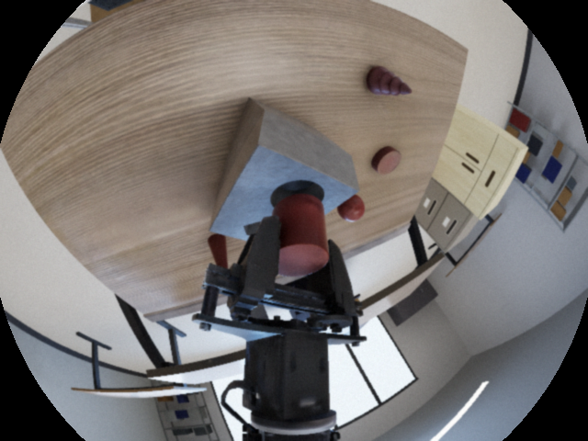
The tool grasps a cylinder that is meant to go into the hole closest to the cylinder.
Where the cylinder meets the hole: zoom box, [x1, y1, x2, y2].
[230, 170, 360, 300]
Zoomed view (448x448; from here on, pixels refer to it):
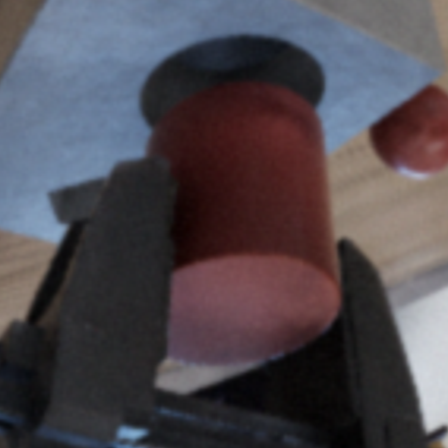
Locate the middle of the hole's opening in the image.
(230, 98)
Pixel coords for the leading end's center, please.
(232, 150)
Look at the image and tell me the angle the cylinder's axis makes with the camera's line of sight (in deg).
47 deg
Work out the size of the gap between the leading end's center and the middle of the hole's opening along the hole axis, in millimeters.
8.3 mm
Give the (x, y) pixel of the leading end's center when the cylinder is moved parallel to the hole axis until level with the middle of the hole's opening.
(232, 117)
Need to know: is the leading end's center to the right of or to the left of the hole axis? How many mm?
right, 0.4 mm
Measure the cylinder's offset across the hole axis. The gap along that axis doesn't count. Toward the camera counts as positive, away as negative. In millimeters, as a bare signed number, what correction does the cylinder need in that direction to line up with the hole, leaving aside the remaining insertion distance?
7.0
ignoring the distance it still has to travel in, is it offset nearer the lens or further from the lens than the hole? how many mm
further from the lens, 7.0 mm
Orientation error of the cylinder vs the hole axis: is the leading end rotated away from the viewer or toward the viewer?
away
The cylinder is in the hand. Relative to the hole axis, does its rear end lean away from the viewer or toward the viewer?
toward
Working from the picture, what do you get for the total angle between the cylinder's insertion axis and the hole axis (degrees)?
12 deg
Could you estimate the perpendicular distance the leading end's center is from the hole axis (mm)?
7.0 mm
